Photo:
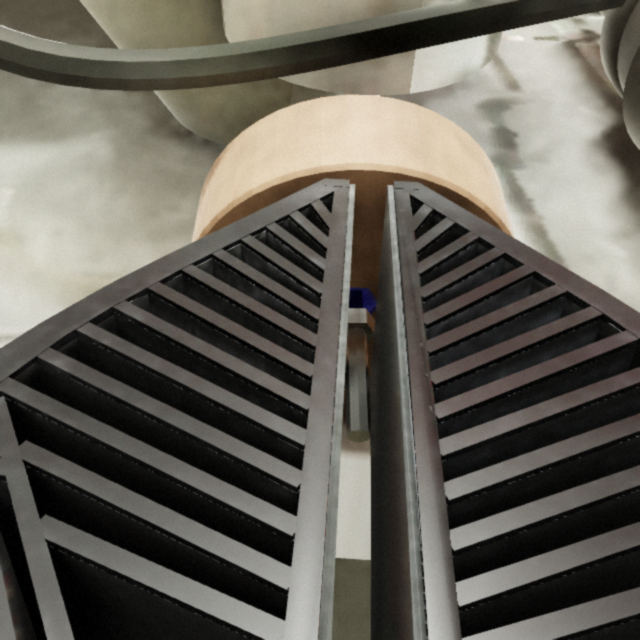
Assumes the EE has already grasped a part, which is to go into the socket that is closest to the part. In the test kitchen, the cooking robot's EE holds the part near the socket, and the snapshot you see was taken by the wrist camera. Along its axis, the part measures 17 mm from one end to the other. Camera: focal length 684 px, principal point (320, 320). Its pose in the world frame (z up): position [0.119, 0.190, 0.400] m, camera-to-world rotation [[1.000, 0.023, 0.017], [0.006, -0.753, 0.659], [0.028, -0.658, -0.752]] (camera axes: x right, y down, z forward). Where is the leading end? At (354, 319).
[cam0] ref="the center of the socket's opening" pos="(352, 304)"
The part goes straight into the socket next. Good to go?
Yes. It's lined up and straight, so guide it straight in.
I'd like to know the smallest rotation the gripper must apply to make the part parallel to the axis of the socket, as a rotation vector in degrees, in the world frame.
[-1, 0, 0]
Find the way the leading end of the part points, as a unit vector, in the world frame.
[0.00, 1.00, 0.02]
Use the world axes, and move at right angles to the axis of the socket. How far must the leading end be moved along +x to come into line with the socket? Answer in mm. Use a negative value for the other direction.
-0.2
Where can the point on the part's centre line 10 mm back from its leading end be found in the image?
(357, 384)
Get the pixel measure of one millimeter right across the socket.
7.7
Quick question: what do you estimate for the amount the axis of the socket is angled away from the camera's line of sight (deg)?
48
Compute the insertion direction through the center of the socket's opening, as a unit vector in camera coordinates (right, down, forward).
[0.01, -0.75, 0.66]
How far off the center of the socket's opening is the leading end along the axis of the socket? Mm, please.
2.7 mm
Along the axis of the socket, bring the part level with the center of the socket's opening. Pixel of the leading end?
(354, 304)
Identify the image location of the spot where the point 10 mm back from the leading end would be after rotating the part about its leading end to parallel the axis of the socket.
(357, 383)
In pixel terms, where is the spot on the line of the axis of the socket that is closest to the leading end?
(353, 319)
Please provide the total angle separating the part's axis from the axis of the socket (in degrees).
1
